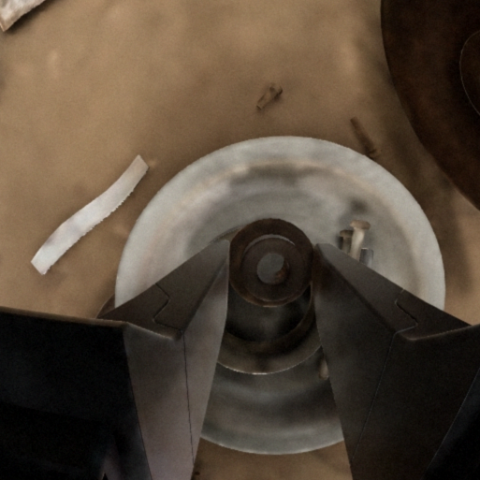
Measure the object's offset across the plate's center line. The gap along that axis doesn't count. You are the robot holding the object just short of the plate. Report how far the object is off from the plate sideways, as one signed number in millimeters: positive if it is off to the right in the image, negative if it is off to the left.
-5.3 mm
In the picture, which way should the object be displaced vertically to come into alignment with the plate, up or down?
Down
